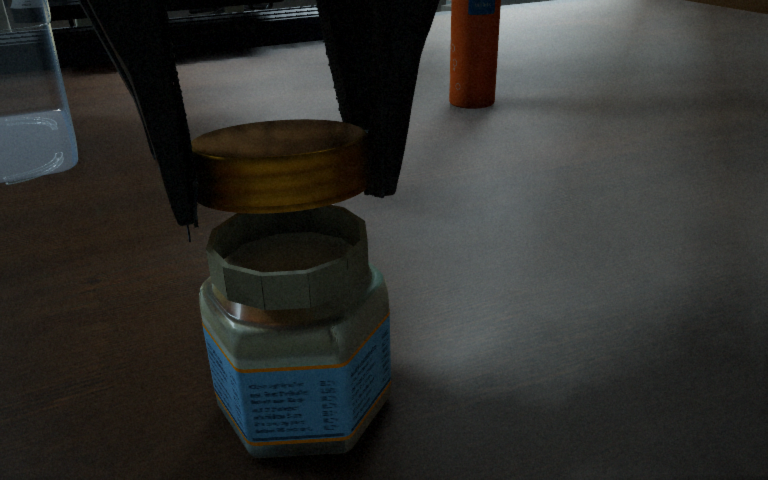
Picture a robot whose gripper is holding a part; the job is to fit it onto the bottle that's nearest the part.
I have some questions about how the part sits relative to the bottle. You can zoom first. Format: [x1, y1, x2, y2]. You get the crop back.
[140, 20, 470, 350]
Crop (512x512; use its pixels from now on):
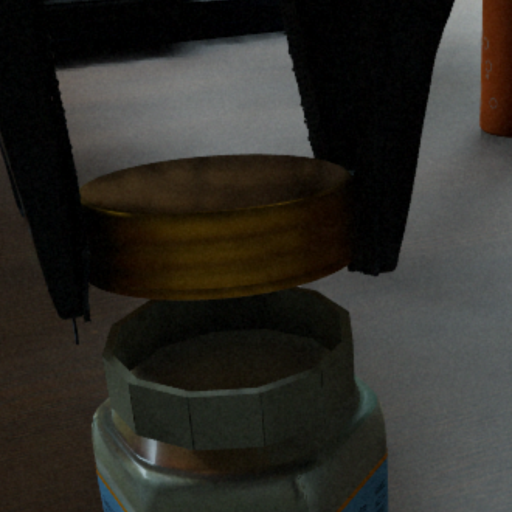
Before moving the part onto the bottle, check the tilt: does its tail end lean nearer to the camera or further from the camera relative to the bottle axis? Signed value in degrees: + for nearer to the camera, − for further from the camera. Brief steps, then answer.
Bottom at x=222, y=256
10 mm back along its center line: x=215, y=189
If it were straight, that would be at x=215, y=192
The difference has a component of 2.7 px further from the camera
At about 2.32 px/mm, that's 2.7 / 2.32 = 1.2 mm
Its tail end leans asin(1.2 / 10) = 7° that way, so its bottom points nearer to the camera
So: -7
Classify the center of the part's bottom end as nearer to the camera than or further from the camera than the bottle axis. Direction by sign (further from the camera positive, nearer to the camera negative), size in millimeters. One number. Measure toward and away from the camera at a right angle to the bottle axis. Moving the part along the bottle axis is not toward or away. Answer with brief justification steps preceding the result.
Bottom at x=222, y=256, bottle at x=229, y=332
Gap along the axis ≈ 6.9 mm
Pushed straight on, it lands at x=226, y=298
Its miss has a component of 35.0 px further from the camera
Scale that way ≈ 3.01 px/mm
Offset = 35.0 / 3.01 = 11.6 mm
So: 11.6
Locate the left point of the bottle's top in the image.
x=102, y=345
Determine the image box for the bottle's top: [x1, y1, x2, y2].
[104, 280, 352, 397]
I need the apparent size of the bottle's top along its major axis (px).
250
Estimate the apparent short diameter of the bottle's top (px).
113
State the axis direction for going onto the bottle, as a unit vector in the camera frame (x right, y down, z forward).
[0.02, 0.88, 0.47]
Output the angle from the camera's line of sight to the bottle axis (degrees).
63
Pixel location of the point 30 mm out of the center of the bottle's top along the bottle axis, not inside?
x=208, y=124
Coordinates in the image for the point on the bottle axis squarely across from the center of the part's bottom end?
x=225, y=288
